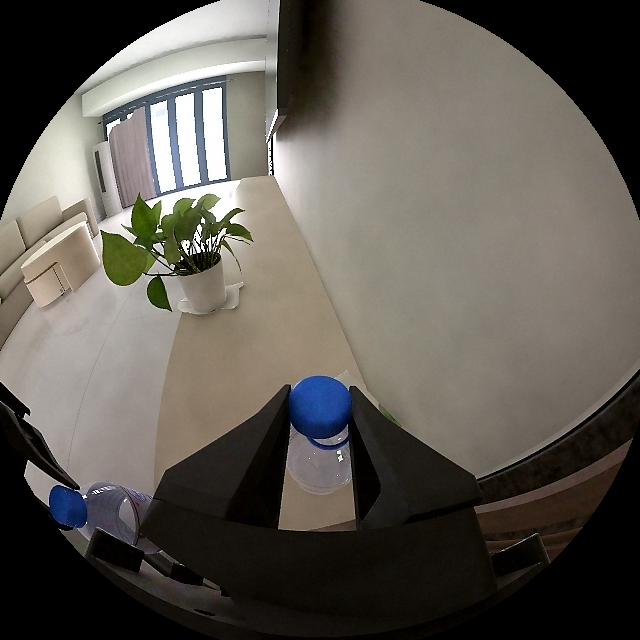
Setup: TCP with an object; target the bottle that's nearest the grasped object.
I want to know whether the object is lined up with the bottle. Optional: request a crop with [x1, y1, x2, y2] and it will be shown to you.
[250, 340, 380, 470]
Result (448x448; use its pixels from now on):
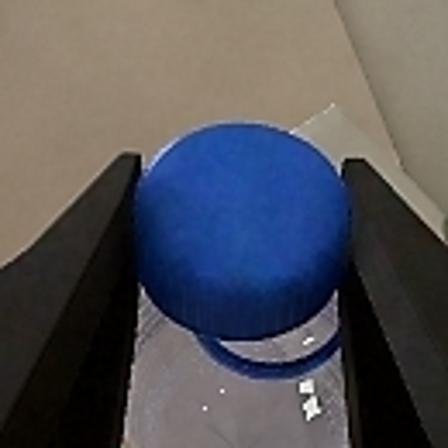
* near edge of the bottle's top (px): (267, 344)
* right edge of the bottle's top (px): (356, 277)
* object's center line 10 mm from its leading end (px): (241, 211)
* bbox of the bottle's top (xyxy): [196, 201, 355, 343]
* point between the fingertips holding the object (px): (241, 187)
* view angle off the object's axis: 33 degrees
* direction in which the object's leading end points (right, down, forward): [-0.03, 0.83, 0.56]
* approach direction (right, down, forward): [-0.03, 0.73, 0.68]
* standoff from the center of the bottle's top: 15.1 mm
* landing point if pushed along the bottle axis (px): (236, 289)
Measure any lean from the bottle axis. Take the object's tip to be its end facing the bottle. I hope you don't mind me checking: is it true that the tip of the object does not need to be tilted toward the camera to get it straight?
Yes
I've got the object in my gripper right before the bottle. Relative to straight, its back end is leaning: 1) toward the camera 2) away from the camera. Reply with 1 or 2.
2
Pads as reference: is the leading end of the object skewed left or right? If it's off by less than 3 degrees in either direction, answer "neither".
neither
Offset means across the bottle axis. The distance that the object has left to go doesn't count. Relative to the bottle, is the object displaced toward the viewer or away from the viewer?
Toward the viewer
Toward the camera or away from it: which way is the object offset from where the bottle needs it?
Toward
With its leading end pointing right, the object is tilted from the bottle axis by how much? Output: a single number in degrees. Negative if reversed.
1
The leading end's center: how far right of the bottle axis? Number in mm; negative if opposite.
-5.8
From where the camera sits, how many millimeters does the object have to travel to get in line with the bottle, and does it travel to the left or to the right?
5.8 mm, to the right
